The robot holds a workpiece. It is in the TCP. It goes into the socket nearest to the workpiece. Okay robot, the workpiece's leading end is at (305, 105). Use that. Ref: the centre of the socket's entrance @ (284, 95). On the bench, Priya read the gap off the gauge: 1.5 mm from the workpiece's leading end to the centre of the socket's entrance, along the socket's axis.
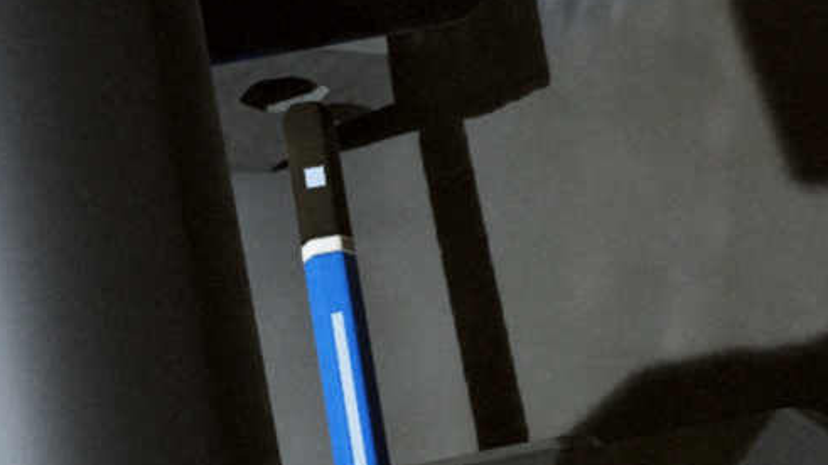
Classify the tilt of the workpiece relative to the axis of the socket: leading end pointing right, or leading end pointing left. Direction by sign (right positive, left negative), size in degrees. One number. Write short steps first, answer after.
Leading end at (305, 105)
50 mm back along its center line: (355, 416)
If it were straight, that would be at (348, 418)
The difference has a component of 6.9 px right
At about 6.83 px/mm, that's 6.9 / 6.83 = 1.0 mm
Its back end leans asin(1.0 / 50) = 1° that way, so its leading end points left
=> -1
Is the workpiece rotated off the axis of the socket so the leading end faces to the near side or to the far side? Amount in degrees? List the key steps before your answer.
If it were straight, the workpiece would be seen about 68° from end-on
It's seen about 66° from end-on
Its back end leans 68 - 66 = 2° to the near side, so its leading end points to the far side
=> 2° to the far side
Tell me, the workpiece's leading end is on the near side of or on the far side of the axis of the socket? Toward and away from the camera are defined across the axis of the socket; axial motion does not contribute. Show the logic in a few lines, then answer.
Leading end at (305, 105), socket at (284, 95)
Gap along the axis ≈ 1.5 mm
Pushed straight in, it lands at (304, 97)
Its miss has a component of 4.1 px to the far side
Scale that way ≈ 2.52 px/mm
Offset = 4.1 / 2.52 = 1.6 mm
=> far side
